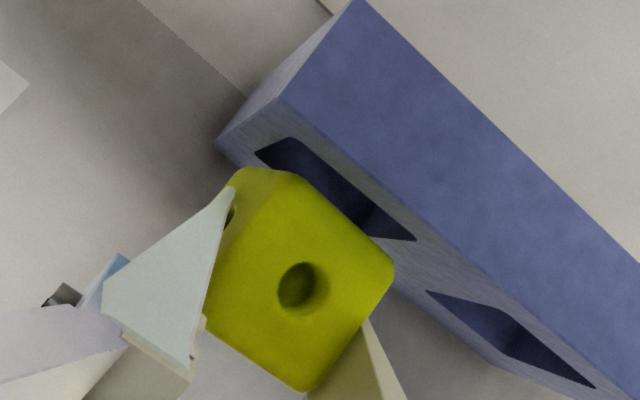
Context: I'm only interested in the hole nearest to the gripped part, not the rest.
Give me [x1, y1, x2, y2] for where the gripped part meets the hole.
[120, 60, 460, 400]
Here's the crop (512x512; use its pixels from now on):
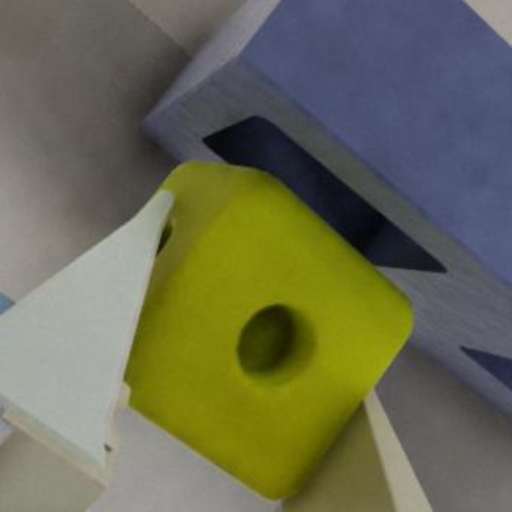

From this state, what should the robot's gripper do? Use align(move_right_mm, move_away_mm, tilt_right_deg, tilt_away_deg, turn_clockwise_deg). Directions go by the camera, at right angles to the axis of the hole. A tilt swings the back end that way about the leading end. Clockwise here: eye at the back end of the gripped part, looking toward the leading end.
align(-0.6, -0.2, 2, -1, -9)

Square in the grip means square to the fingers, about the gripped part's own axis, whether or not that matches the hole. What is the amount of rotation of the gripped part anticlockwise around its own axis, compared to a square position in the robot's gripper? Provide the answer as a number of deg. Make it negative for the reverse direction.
-8.1

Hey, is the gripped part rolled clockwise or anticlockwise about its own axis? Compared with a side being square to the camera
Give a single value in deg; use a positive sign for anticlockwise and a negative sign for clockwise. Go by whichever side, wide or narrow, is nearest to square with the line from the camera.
-24.4

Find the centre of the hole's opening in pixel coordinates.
(314, 200)

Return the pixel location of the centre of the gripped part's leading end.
(299, 227)

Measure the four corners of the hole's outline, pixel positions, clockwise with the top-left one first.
(198, 139), (260, 112), (454, 274), (353, 263)

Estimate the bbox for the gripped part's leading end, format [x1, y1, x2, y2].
[185, 153, 430, 312]

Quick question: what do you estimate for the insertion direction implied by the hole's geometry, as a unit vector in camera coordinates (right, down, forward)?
[0.56, -0.80, 0.22]

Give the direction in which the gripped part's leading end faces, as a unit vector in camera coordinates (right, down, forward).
[0.59, -0.78, 0.19]

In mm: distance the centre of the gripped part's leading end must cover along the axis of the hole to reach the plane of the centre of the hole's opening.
4.8 mm

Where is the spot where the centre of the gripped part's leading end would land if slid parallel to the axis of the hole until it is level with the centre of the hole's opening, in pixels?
(317, 203)
